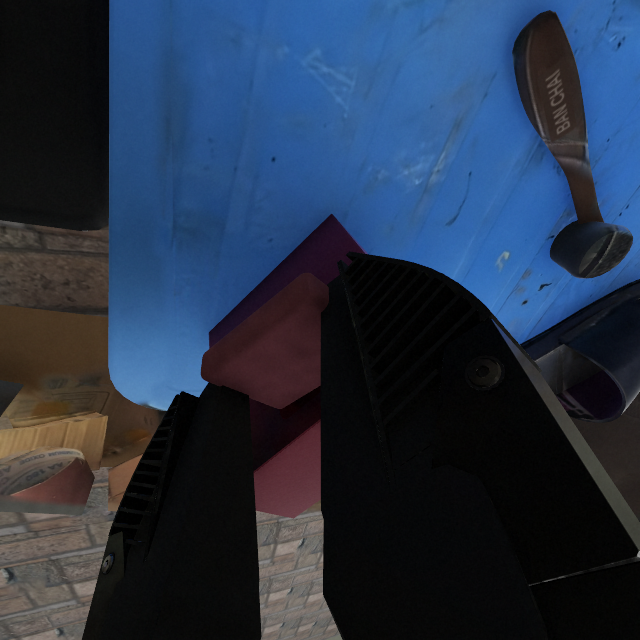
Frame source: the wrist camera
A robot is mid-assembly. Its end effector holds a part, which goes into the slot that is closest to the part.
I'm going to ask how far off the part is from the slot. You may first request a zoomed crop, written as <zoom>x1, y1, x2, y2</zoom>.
<zoom>140, 190, 450, 500</zoom>
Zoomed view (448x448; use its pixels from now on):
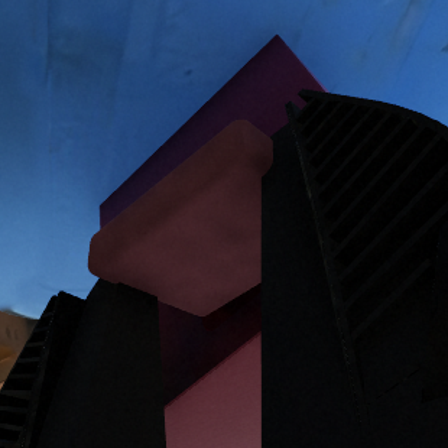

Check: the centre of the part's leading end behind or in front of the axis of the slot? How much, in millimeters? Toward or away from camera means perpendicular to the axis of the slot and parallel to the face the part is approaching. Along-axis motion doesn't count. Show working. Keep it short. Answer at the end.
Leading end at (270, 260), slot at (272, 252)
Gap along the axis ≈ 6.3 mm
Pushed straight in, it lands at (285, 270)
Its miss has a component of 20.2 px toward the viewer
Scale that way ≈ 2.55 px/mm
Offset = 20.2 / 2.55 = 7.9 mm
=> in front, 7.9 mm

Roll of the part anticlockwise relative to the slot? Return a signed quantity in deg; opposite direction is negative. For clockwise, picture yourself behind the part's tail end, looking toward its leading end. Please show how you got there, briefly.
Across its leading end, its midline runs from (202, 302) to (350, 210)
Matched to the slot, that would run from (205, 319) to (343, 195)
So it's rolled about 12° clockwise
=> -12
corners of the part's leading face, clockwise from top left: (201, 285), (345, 193), (357, 229), (203, 320)
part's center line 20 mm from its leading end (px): (215, 230)
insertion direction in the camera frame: [0.63, 0.49, 0.61]
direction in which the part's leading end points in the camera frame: [0.66, 0.44, 0.61]
